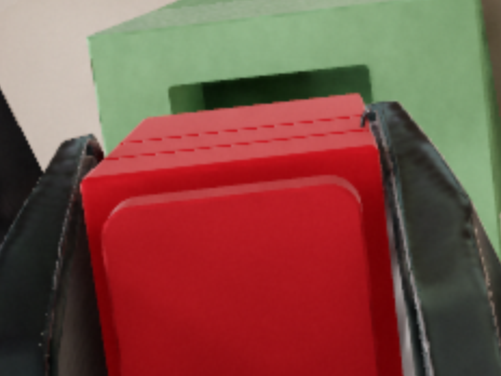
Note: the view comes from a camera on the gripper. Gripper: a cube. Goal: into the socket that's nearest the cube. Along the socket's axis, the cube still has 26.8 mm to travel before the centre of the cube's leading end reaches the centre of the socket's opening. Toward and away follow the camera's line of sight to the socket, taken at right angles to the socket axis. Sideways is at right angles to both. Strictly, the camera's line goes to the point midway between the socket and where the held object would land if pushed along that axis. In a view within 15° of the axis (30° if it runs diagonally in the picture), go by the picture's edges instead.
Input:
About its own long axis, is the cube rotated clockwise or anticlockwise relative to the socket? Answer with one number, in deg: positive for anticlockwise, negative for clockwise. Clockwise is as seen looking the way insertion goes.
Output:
-1
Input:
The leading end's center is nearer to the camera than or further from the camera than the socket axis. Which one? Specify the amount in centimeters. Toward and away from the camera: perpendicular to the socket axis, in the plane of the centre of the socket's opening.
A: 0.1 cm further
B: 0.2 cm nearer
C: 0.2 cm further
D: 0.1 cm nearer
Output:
B
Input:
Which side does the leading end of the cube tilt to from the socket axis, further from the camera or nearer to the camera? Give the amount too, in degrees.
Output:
further, 4°
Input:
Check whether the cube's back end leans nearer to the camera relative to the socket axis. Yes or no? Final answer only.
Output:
yes
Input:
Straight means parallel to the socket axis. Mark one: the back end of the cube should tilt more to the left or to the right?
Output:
left
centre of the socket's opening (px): (280, 174)
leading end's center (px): (264, 213)
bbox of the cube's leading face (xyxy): [140, 92, 385, 329]
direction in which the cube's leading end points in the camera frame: [0.00, -0.12, 0.99]
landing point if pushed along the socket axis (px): (286, 166)
